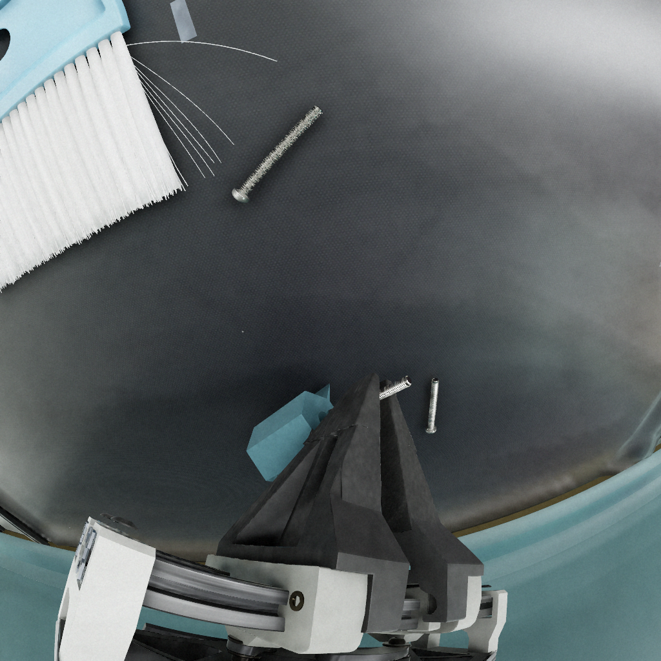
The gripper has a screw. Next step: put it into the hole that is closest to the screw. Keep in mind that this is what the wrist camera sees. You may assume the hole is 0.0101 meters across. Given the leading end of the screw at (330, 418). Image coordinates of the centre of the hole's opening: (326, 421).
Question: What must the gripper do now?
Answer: Swing the screw's rear end 6° up in the image and 16° away from the camera, pivoting on its leading end. Then slide it straight in.
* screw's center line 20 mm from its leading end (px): (364, 402)
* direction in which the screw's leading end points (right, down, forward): [-0.66, 0.47, 0.59]
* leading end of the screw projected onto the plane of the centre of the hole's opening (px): (325, 420)
